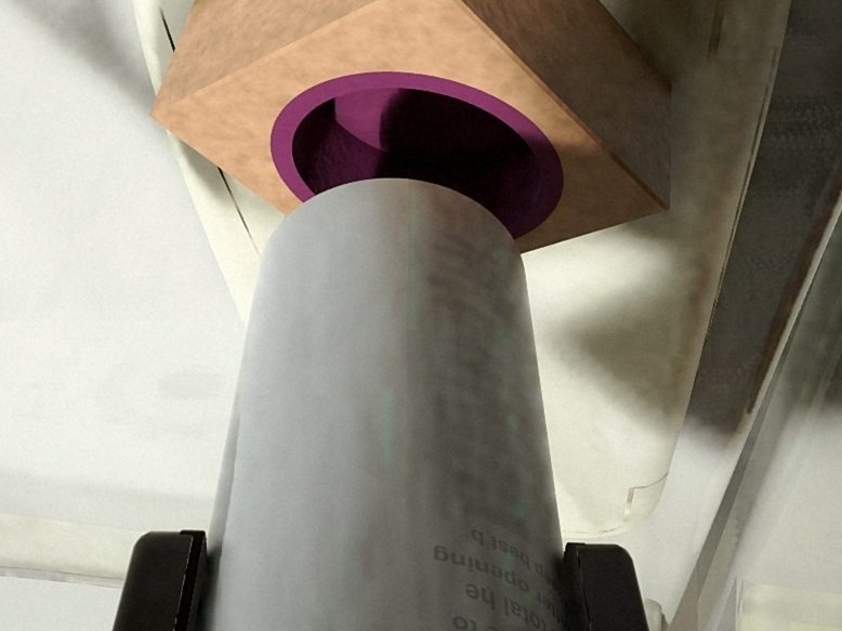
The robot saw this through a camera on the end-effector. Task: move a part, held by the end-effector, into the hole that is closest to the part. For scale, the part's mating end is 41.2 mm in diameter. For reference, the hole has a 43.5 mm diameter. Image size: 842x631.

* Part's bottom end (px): (391, 288)
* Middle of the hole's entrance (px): (415, 170)
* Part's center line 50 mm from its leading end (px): (384, 570)
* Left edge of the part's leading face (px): (257, 272)
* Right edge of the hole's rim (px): (538, 194)
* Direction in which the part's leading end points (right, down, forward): [-0.02, -0.51, 0.86]
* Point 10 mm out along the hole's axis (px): (406, 218)
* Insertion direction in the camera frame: [0.14, -0.77, 0.63]
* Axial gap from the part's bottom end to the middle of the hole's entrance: 27 mm
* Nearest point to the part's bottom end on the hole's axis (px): (388, 307)
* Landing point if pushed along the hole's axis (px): (418, 149)

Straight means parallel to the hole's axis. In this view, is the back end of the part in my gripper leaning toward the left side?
No

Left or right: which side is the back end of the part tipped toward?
Right

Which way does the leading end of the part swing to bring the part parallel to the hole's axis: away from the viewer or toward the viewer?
Toward

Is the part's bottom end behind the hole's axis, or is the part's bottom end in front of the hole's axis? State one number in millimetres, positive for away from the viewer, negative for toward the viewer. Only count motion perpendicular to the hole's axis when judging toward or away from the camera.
-6
